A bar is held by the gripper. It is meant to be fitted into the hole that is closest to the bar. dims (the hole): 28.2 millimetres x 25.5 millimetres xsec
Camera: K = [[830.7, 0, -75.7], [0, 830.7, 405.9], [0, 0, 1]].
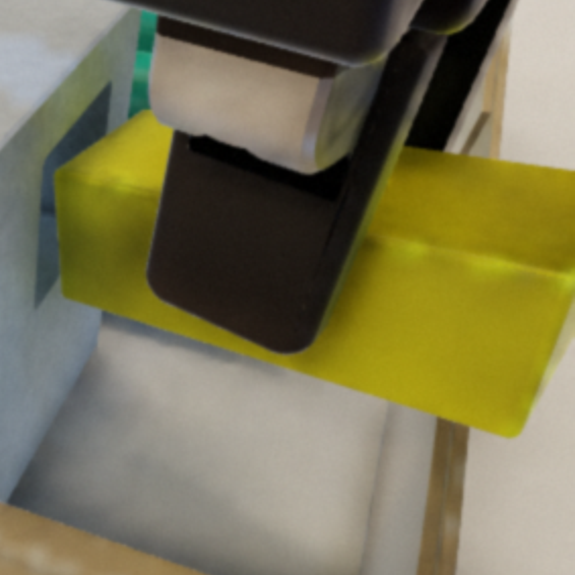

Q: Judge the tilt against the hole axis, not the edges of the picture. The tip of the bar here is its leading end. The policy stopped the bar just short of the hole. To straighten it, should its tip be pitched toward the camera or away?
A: Its tip should be pitched toward the camera.

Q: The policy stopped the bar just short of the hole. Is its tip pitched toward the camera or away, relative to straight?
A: Its tip is pitched away from the camera.
